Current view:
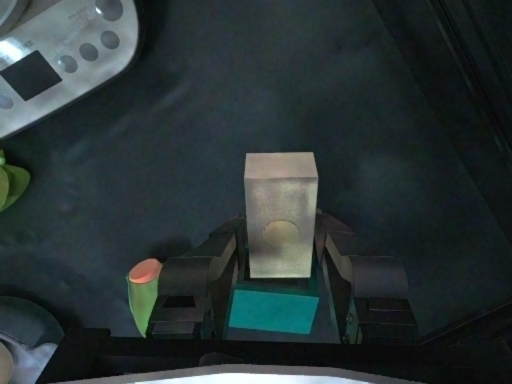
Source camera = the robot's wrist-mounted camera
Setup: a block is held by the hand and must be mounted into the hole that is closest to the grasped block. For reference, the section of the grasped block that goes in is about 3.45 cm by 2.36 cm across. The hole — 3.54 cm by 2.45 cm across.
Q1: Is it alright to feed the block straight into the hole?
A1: No. Tilt the block's tail end 6° right, pivoting on its leading end. Move the block 3.7 mm left and 1.5 mm away from the camera. Then guide it straight in.
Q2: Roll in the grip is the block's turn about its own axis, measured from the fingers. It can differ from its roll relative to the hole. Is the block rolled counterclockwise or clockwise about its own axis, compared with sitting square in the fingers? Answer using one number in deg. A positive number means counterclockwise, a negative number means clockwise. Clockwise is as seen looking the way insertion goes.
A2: 1
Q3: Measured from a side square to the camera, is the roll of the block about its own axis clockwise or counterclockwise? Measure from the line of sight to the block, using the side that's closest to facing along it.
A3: Counterclockwise
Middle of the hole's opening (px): (272, 267)
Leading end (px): (279, 262)
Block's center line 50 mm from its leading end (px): (280, 196)
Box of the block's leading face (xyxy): [250, 248, 310, 278]
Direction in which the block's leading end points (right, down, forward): [0.03, 0.80, 0.60]
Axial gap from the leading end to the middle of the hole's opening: 7.2 mm
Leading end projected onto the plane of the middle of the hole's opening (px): (278, 270)
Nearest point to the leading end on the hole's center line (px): (273, 259)
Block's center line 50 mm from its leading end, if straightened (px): (290, 196)
